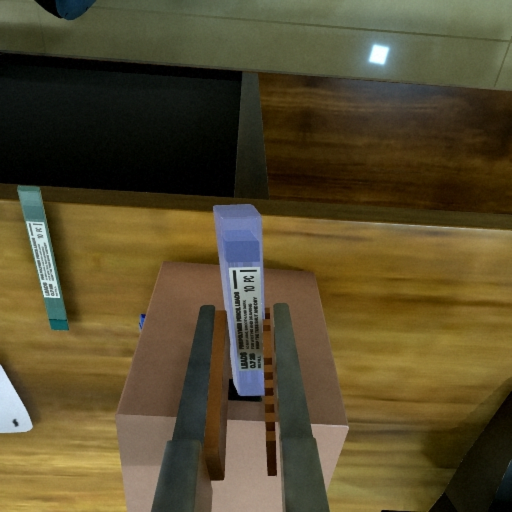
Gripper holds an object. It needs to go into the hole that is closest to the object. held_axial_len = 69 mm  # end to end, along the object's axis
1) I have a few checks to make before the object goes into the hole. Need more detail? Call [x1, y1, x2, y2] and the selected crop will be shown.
[140, 290, 320, 470]
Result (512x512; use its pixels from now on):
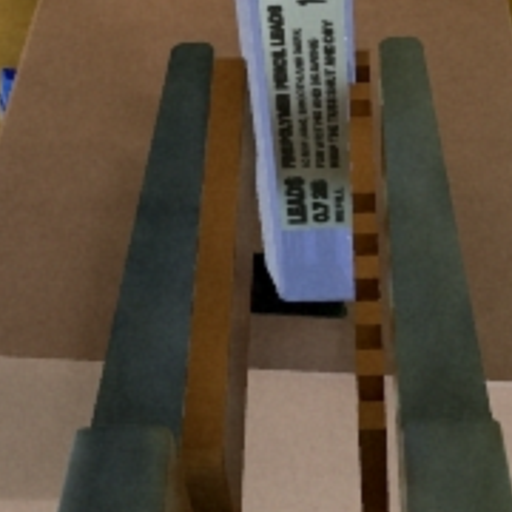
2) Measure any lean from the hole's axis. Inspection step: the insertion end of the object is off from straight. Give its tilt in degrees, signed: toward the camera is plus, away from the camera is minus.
-8°
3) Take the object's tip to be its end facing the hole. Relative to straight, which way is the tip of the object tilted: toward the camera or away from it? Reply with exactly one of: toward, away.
away
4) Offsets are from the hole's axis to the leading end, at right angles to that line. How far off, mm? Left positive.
-3.2 mm
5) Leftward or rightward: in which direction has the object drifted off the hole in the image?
Rightward
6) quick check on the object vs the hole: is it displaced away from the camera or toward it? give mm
toward the camera, 2.5 mm
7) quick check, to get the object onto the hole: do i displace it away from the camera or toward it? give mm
away from the camera, 2.5 mm
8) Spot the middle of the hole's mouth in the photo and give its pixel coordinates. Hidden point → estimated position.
x=284, y=283
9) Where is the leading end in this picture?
x=313, y=280
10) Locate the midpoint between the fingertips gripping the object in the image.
x=300, y=100
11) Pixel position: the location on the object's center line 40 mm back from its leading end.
x=294, y=34
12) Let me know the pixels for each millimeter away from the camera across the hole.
7.0
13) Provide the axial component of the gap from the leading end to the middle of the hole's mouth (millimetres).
4.2 mm
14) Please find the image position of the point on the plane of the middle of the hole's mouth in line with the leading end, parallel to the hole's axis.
x=309, y=305
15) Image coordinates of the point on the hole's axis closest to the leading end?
x=286, y=259
